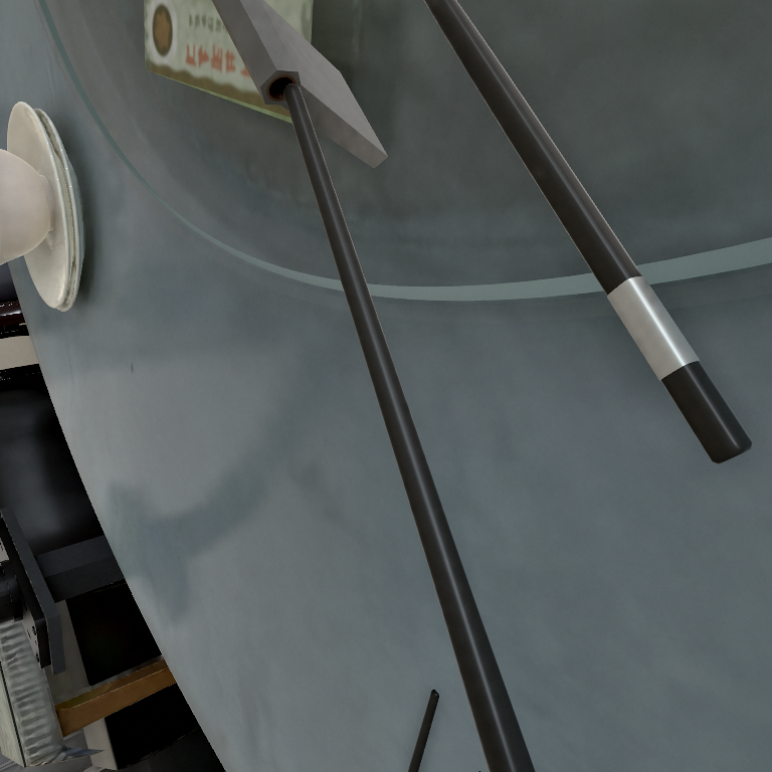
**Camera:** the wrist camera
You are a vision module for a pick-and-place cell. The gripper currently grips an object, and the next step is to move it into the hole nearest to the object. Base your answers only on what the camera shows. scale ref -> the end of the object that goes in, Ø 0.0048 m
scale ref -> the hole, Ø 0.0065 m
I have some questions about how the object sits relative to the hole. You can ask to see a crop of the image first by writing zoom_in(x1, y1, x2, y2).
zoom_in(250, 40, 380, 170)
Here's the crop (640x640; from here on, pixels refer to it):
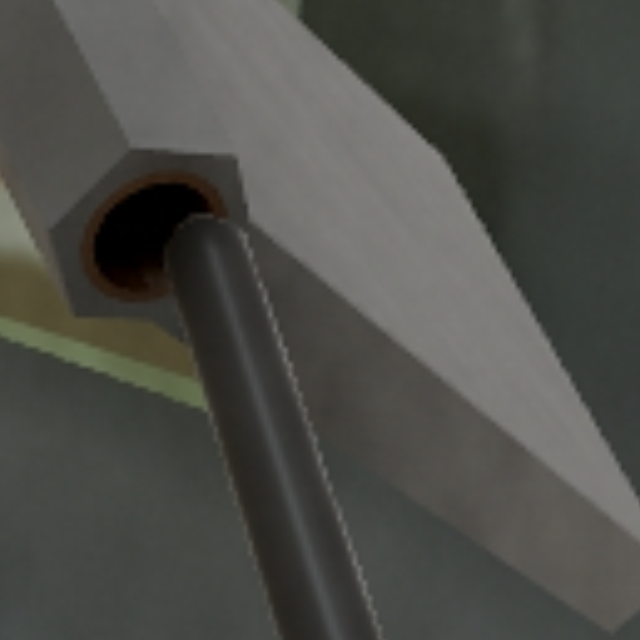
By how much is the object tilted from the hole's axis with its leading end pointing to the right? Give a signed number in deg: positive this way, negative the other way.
8
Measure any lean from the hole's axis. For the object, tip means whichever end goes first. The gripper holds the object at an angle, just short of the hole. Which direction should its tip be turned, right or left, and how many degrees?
Left, 8 degrees
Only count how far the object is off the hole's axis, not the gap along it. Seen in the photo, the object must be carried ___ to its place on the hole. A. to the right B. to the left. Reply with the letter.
B
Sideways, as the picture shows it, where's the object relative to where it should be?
Too far right
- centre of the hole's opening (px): [154, 237]
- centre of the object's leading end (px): [200, 238]
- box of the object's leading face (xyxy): [157, 203, 242, 272]
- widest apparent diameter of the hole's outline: 129 px
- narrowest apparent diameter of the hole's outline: 97 px
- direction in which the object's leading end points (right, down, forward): [-0.29, -0.91, 0.30]
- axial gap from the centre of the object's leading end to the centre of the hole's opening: 1 mm
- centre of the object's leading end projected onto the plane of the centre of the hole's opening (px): [192, 222]
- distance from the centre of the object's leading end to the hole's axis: 2 mm
